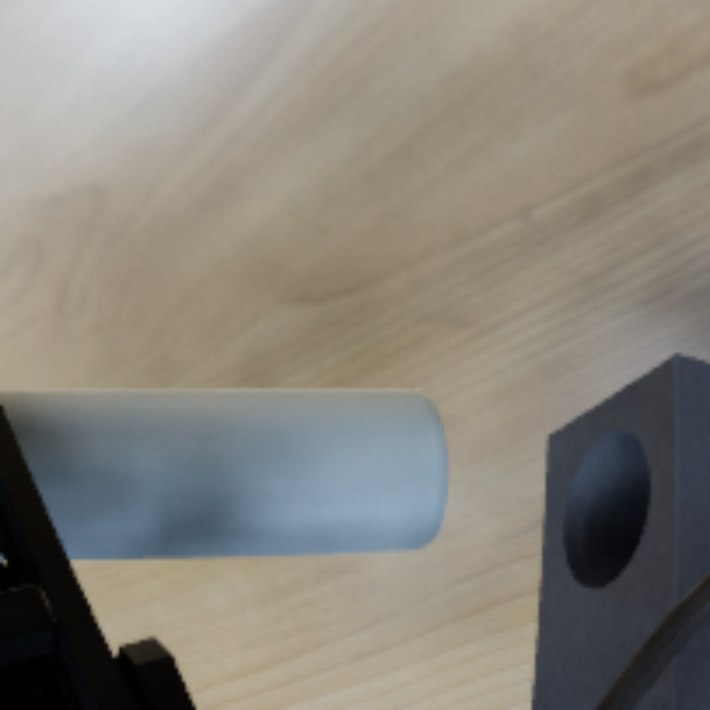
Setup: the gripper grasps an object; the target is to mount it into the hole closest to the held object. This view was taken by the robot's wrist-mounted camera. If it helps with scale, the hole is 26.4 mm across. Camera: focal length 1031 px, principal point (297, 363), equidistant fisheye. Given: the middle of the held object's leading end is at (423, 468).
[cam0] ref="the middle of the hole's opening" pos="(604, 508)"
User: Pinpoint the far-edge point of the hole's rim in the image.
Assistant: (567, 501)
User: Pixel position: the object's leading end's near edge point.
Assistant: (452, 475)
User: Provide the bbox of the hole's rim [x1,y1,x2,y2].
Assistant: [564, 429, 650, 588]
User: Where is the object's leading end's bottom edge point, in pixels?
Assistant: (422, 547)
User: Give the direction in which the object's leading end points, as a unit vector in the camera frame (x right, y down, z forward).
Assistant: [0.98, 0.00, 0.22]
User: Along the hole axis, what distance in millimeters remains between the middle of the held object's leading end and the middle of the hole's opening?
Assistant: 33.0 mm
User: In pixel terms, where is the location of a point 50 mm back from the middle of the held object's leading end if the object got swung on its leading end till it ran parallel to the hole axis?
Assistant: (94, 394)
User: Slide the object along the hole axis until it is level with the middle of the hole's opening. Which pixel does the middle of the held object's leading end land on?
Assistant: (608, 508)
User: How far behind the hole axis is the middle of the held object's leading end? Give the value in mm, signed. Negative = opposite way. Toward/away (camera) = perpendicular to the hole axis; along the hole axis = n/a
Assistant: -1.1
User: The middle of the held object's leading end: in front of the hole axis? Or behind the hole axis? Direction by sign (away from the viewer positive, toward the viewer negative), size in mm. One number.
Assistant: -1.1
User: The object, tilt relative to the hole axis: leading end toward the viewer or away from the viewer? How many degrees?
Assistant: 0.0 degrees
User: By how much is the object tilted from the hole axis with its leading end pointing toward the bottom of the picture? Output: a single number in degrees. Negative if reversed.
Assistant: -13.1
